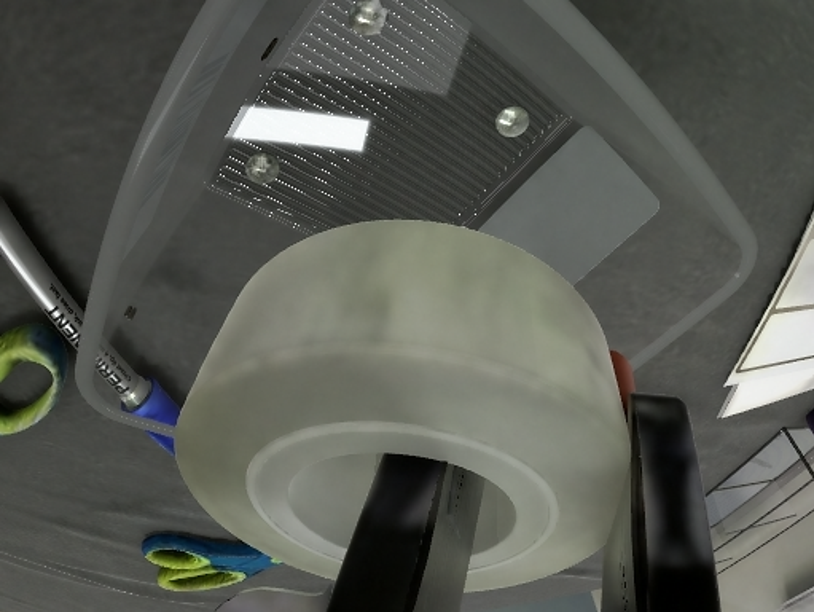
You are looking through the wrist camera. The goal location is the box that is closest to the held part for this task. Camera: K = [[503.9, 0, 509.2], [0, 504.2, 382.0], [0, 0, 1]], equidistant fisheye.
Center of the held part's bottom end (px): [422, 390]
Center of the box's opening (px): [416, 323]
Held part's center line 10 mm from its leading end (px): [415, 451]
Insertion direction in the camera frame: [-0.25, -0.77, 0.59]
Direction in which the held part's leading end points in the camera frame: [-0.03, -0.73, 0.68]
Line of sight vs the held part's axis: 48 degrees
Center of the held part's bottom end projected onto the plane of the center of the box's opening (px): [407, 303]

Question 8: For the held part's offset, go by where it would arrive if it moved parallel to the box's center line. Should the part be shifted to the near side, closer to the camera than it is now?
No

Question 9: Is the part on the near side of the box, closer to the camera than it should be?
Yes

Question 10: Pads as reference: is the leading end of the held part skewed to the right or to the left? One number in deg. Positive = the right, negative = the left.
-9

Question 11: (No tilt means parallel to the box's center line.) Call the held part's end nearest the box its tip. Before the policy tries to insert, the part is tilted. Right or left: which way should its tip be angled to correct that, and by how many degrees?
Left, 13 degrees

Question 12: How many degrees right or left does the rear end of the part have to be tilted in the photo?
13° right.

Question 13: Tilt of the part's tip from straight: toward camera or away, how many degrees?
Away, 6°

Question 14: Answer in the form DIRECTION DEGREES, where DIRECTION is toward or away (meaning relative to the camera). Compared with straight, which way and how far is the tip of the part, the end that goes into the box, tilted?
away 6
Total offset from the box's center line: 0.48 cm
